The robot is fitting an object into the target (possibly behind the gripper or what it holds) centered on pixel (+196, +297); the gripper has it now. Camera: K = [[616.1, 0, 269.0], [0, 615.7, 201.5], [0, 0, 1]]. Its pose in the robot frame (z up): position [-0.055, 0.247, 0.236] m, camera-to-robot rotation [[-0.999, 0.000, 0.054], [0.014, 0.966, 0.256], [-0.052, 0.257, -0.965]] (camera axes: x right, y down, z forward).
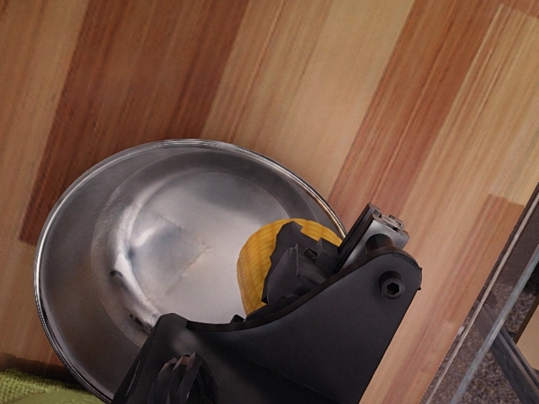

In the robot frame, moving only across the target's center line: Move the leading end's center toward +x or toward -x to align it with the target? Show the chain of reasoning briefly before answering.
Move to the right ≈ -31.7 mm, along [-0.97, 0.24, 0.00]
Move further from the camera ≈ 18.6 mm, along [0.24, 0.97, 0.00]
x: -31.7 × -0.97 + 18.6 × 0.24 = 35.2 mm
Answer: +x
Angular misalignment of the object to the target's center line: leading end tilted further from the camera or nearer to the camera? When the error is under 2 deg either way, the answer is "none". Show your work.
Leading end at x=294, y=272
10 mm back along its center line: x=293, y=285
If it were straight, that would be at x=293, y=283
The difference has a component of 2.3 px further from the camera
At about 2.8 px/mm, that's 2.3 / 2.8 = 0.8 mm
Its rear end leans asin(0.8 / 10) = 5° that way, so its leading end points nearer to the camera
Answer: Nearer
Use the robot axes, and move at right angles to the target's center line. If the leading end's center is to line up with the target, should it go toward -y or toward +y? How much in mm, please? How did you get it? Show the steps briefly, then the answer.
Move to the right ≈ -31.7 mm, along [-0.97, 0.24, 0.00]
Move further from the camera ≈ 18.6 mm, along [0.24, 0.97, 0.00]
y: -31.7 × 0.24 + 18.6 × 0.97 = 10.4 mm
Answer: 10.4 mm +y
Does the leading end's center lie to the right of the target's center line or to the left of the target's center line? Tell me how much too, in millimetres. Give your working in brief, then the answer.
Leading end at x=294, y=272, target at x=196, y=297
Gap along the axis ≈ 1.7 mm
Pushed straight in, it lands at x=294, y=270
Its miss has a component of 89.3 px to the right
Scale that way ≈ 2.81 px/mm
Offset = 89.3 / 2.81 = 31.8 mm
Answer: 31.8 mm right
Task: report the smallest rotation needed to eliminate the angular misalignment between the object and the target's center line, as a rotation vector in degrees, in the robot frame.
[5, 0, 0]
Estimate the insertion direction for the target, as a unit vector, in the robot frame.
[0.00, 0.00, -1.00]
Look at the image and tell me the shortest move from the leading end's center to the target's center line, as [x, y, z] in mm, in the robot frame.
[35.2, 10.5, 0.0]
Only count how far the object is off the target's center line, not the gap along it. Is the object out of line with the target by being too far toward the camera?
Yes
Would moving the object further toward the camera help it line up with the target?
No
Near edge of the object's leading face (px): x=308, y=219
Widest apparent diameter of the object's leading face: 116 px
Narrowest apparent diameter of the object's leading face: 104 px
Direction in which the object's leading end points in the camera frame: [0.05, -0.34, 0.94]
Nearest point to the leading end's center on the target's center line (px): x=195, y=299
